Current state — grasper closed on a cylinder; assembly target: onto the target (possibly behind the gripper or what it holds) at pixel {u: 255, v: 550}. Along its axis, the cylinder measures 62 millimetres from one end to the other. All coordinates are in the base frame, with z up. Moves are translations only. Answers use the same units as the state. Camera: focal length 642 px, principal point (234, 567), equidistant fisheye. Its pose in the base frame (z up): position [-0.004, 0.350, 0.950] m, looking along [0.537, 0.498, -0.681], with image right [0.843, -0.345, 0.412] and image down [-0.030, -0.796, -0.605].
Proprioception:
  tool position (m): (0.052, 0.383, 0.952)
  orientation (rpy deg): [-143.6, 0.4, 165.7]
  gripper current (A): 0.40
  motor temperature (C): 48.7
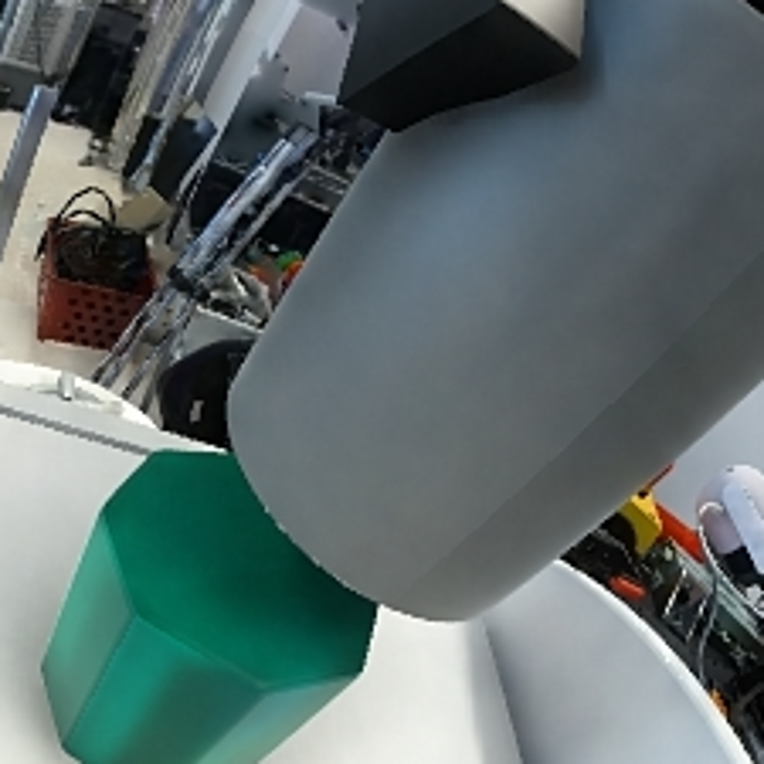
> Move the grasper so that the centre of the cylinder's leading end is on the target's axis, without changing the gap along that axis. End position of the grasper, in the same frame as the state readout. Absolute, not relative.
(0.041, 0.383, 0.952)
